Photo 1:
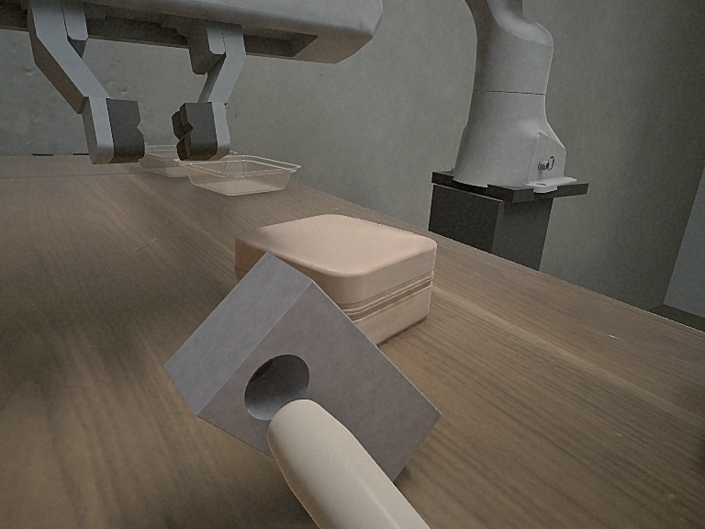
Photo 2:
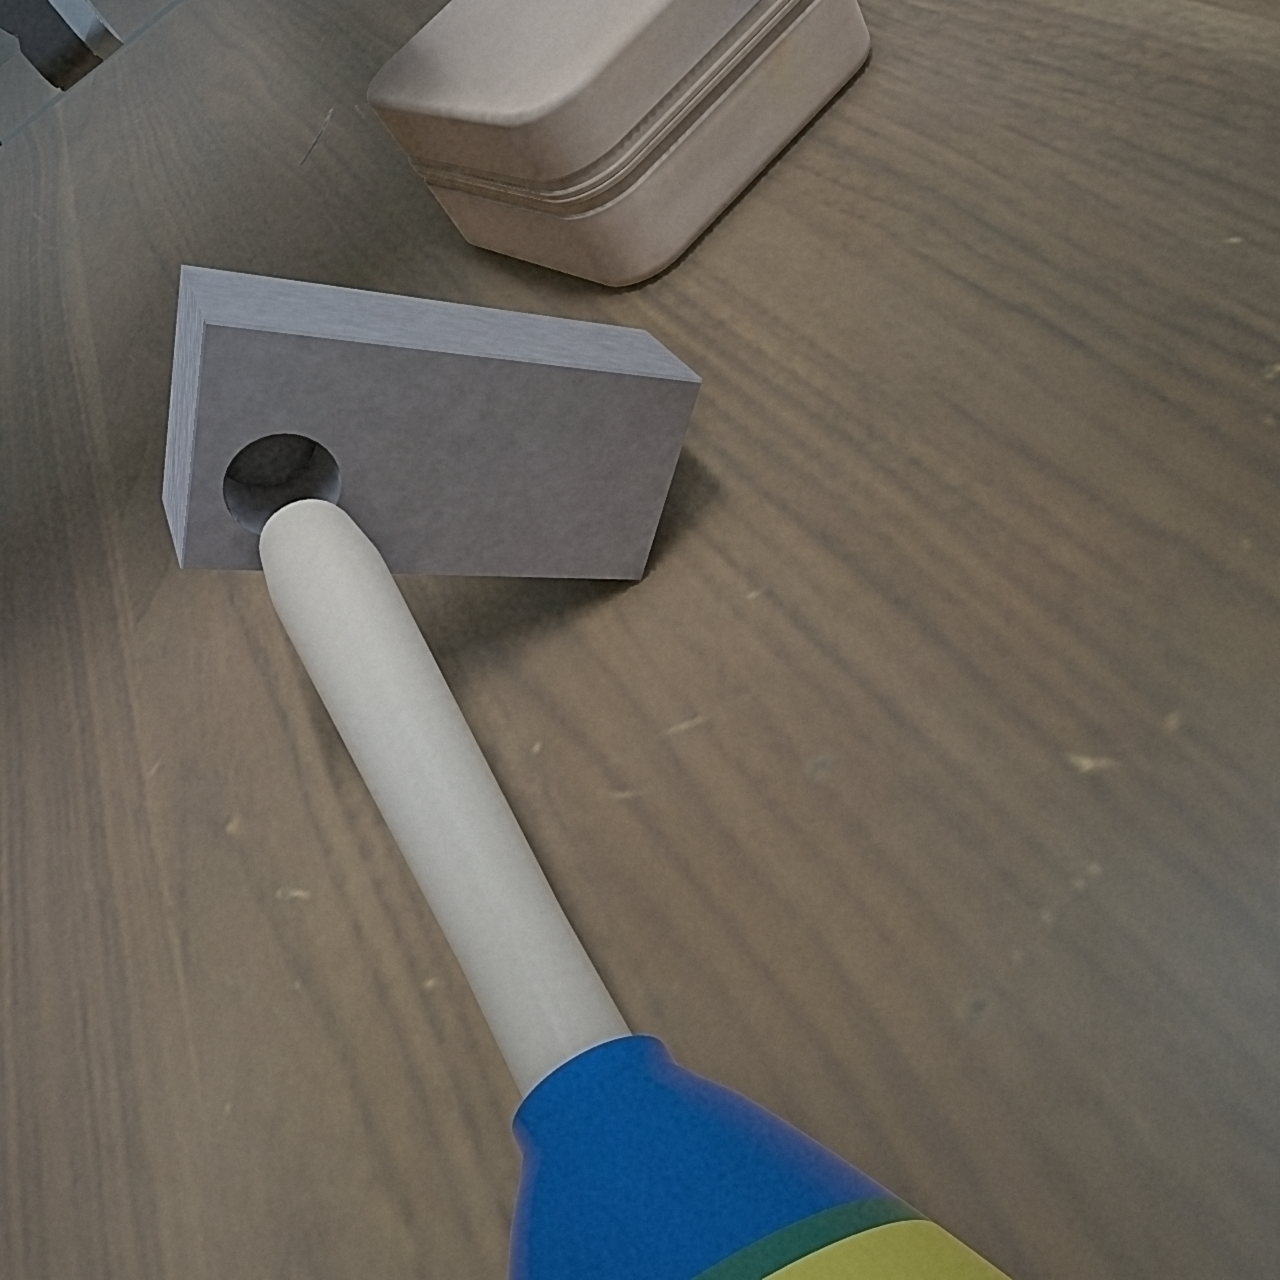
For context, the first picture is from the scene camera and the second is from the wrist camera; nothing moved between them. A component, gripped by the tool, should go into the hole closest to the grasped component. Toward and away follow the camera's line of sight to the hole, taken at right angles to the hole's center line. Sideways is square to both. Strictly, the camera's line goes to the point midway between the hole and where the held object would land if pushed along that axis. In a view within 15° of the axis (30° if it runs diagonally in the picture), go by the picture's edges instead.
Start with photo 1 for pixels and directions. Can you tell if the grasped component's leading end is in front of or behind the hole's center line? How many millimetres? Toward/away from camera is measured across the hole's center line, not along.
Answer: Behind, 2.3 mm
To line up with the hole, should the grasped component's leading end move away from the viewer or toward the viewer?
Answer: Toward
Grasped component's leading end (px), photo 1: x=289, y=419
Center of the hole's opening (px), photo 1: x=278, y=387
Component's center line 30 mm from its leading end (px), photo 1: x=364, y=515
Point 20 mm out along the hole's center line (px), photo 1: x=321, y=432
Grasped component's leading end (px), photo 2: x=302, y=531
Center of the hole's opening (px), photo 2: x=283, y=486
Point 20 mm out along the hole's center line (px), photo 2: x=310, y=549
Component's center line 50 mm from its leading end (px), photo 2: x=410, y=743
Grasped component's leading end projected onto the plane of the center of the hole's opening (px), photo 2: x=292, y=506
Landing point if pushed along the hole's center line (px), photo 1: x=273, y=401
